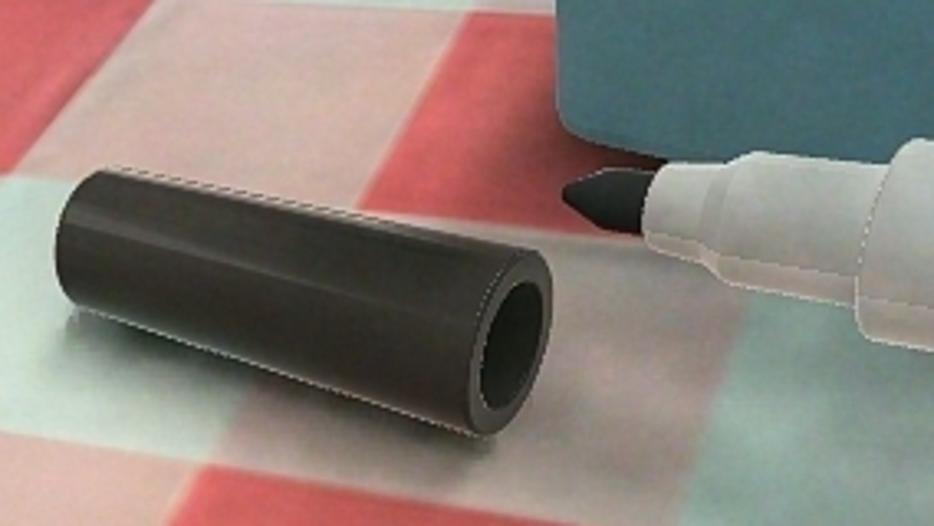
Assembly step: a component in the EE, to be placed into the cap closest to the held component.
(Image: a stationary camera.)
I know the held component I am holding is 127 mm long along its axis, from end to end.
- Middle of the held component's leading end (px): (563, 192)
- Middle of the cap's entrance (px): (511, 345)
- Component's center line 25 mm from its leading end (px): (870, 237)
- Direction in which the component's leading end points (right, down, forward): [-0.80, -0.26, 0.54]
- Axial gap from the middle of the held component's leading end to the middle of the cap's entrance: 0.6 mm
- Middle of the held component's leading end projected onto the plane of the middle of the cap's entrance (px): (557, 190)
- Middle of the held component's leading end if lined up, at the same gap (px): (518, 347)
